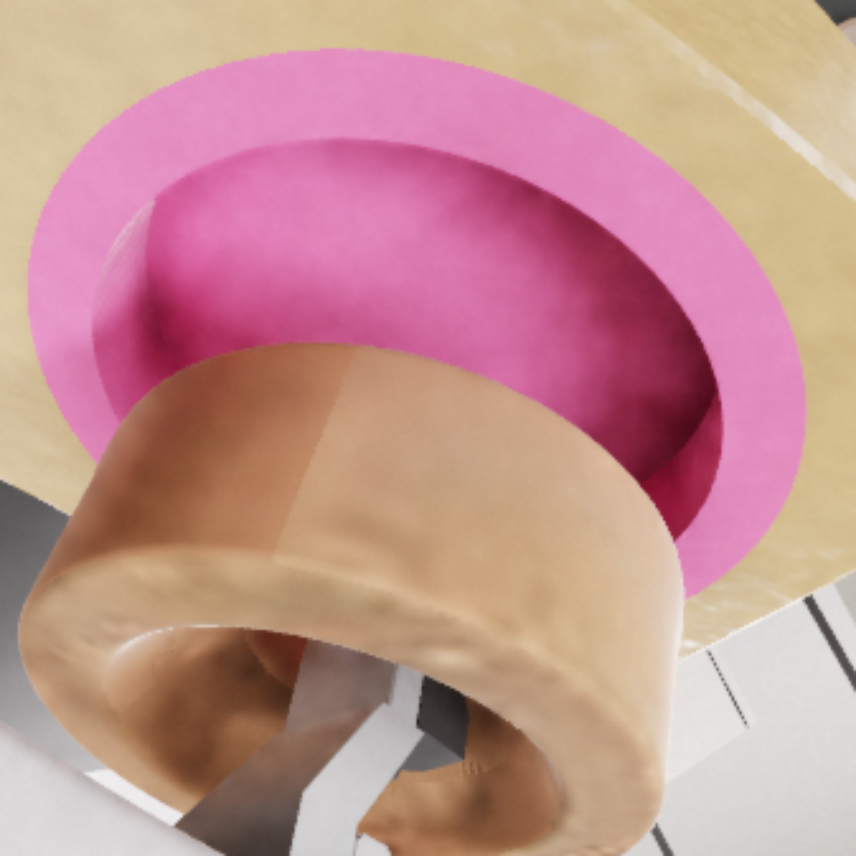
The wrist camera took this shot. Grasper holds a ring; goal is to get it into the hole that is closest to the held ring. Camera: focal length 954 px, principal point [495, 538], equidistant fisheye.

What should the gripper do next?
Tilt the ring's tail end 3° farther from the camera, pivoting on its leading end. Shift the ring 4.9 mm left and 13.8 mm closer to the camera. Then slide it straight in.
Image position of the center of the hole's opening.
[390, 426]
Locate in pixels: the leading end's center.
[383, 571]
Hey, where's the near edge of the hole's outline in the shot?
[473, 159]
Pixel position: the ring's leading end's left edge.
[109, 481]
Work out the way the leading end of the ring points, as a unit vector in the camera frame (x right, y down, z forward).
[0.17, -0.76, 0.63]
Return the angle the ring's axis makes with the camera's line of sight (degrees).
55°
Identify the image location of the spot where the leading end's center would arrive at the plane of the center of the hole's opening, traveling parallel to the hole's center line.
[405, 497]
